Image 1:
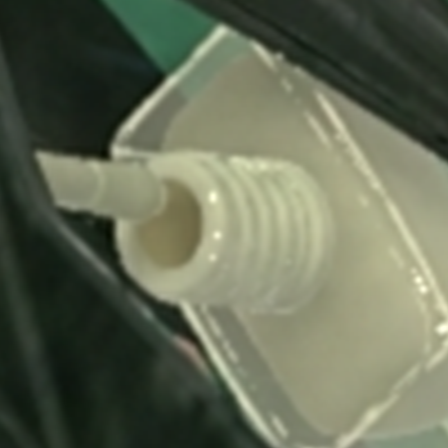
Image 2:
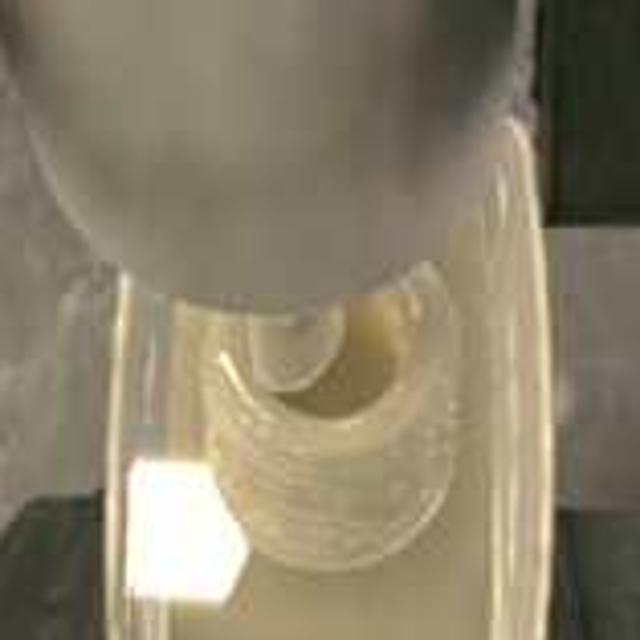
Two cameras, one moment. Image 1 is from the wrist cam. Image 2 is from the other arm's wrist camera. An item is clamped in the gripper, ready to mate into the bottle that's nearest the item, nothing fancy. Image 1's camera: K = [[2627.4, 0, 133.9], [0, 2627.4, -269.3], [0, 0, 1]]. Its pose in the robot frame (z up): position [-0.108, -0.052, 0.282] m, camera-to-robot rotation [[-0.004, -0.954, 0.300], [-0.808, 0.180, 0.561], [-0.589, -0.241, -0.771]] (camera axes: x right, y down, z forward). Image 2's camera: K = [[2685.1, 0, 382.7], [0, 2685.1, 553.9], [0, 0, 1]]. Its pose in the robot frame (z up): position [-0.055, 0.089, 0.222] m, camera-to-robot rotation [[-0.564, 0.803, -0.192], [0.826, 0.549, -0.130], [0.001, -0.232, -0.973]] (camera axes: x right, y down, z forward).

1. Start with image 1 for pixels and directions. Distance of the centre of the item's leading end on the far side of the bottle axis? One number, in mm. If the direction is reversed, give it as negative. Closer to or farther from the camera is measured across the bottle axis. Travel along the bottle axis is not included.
0.3

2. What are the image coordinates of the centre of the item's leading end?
(157, 196)

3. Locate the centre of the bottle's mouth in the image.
(167, 223)

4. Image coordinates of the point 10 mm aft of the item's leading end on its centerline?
(81, 184)

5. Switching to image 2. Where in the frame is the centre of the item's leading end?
(300, 364)

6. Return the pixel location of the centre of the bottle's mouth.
(329, 339)

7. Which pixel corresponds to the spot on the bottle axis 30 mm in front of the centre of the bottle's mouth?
(312, 47)

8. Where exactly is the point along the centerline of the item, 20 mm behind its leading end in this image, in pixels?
(279, 178)

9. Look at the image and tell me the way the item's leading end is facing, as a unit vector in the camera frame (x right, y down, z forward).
[0.01, 0.26, 0.97]

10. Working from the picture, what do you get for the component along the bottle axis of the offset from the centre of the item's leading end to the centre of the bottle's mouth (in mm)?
1.4

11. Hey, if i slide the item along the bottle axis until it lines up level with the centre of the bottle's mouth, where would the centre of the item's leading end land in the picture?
(301, 374)

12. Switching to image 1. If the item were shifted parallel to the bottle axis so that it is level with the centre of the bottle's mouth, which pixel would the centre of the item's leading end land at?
(168, 198)
